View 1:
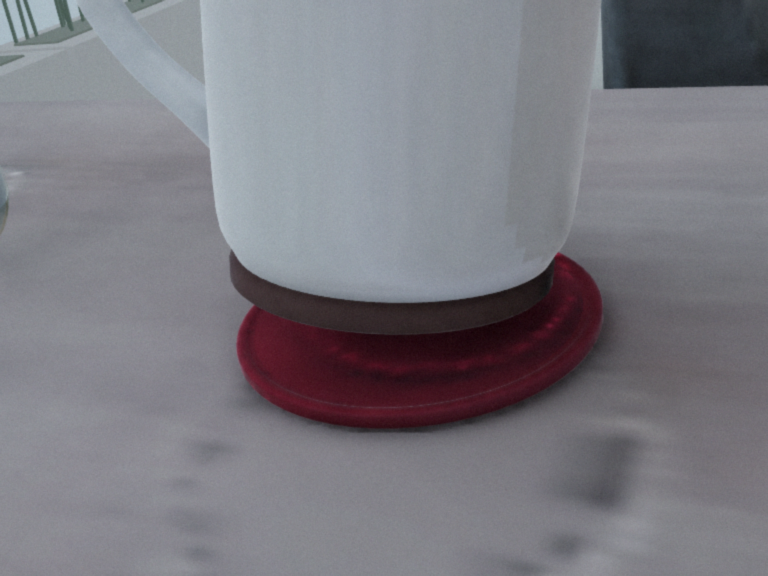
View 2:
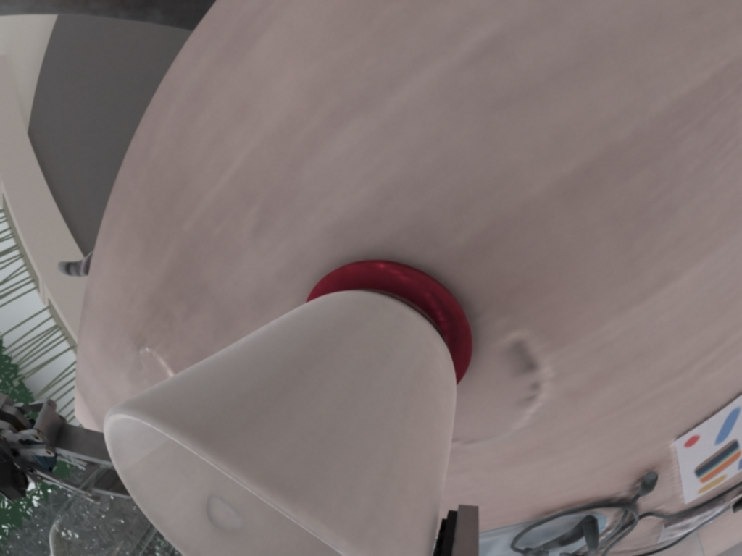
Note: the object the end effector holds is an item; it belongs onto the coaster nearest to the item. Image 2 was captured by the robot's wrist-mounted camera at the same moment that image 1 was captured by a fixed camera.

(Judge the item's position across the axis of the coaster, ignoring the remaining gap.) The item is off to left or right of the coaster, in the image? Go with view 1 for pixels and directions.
Left
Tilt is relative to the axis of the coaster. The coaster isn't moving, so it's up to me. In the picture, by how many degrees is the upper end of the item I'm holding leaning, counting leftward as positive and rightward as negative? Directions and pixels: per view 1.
-9°
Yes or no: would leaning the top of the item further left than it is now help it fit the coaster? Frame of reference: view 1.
yes
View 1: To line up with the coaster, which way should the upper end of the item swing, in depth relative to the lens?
Toward the lens
